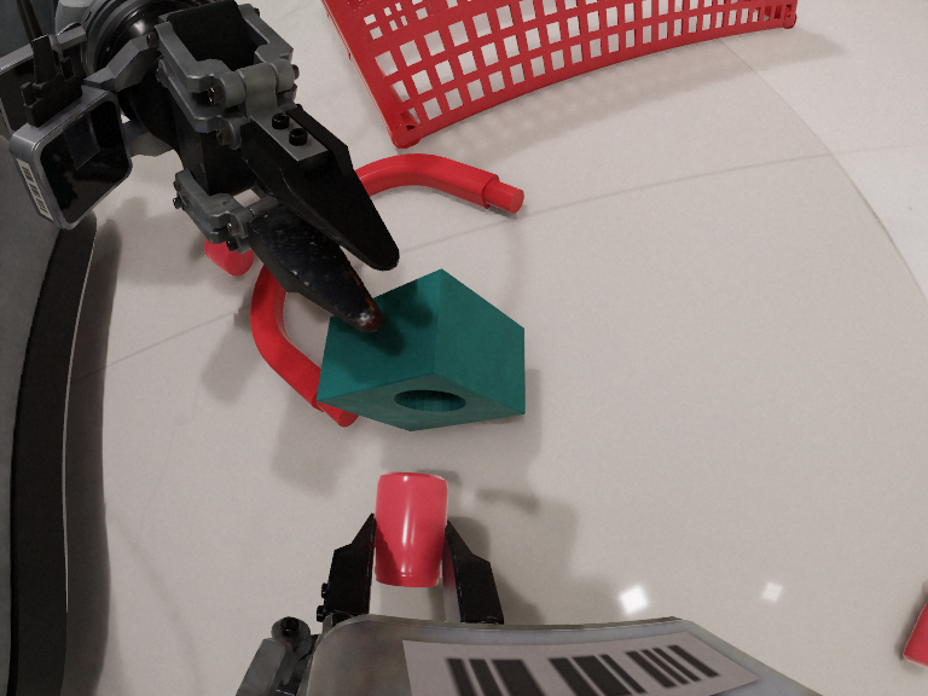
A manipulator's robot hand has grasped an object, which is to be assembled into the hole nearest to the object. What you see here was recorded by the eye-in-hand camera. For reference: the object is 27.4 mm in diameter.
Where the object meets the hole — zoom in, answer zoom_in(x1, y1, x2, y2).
zoom_in(250, 340, 550, 640)
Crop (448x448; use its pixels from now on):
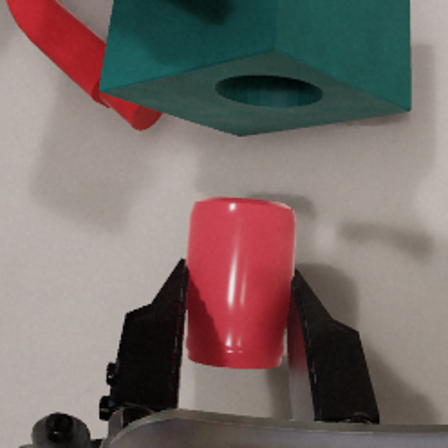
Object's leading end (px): [244, 201]
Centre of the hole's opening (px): [268, 92]
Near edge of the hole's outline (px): [270, 75]
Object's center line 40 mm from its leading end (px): [234, 353]
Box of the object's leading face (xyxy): [194, 195, 294, 206]
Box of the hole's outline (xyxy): [214, 75, 323, 107]
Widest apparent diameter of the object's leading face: 101 px
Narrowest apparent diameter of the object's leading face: 8 px
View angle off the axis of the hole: 73 deg
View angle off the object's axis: 86 deg
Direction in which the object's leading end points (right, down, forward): [0.05, -0.93, 0.36]
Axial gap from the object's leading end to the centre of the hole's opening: 28.5 mm
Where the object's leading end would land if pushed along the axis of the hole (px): [251, 96]
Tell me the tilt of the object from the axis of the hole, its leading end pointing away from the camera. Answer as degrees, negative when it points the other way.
-3
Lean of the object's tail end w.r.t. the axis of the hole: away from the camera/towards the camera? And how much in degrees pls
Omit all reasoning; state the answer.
Away, 3 deg
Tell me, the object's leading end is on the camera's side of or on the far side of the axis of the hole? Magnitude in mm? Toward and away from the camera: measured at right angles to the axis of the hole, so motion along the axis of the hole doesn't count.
Far side, 5.4 mm
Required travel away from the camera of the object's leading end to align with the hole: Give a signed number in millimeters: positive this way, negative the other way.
-5.4
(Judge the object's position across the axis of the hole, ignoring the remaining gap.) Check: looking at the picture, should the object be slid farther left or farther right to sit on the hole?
Farther right
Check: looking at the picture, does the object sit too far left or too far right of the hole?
Too far left
